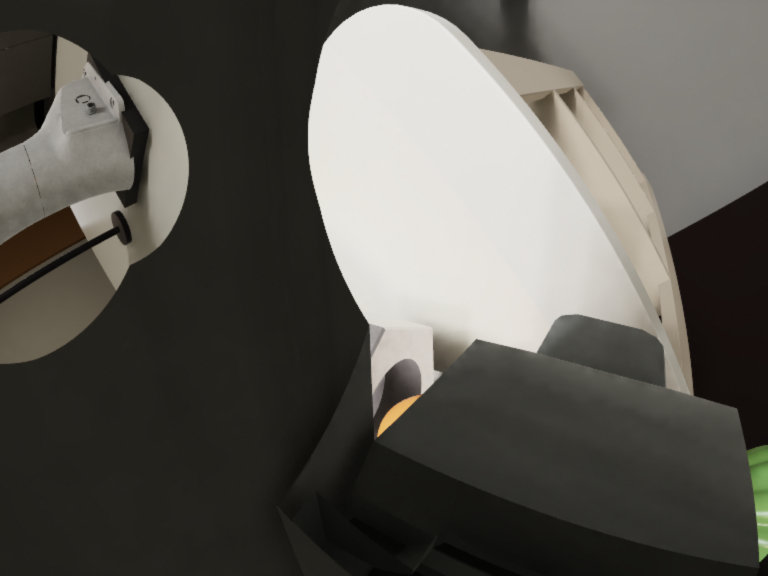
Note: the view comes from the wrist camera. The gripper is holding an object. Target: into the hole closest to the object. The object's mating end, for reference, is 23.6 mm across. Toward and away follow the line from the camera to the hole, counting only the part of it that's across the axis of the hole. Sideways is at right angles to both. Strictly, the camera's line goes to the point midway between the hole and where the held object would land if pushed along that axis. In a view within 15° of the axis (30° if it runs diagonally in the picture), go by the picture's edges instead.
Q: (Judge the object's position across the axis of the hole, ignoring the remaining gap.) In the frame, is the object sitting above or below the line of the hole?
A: Below

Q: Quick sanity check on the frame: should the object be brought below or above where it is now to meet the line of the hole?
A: Above

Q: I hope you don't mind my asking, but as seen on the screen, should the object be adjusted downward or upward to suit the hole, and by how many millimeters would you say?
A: Upward, 3.5 mm

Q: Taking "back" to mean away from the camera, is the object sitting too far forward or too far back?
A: too far forward

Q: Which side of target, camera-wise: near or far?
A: Near.
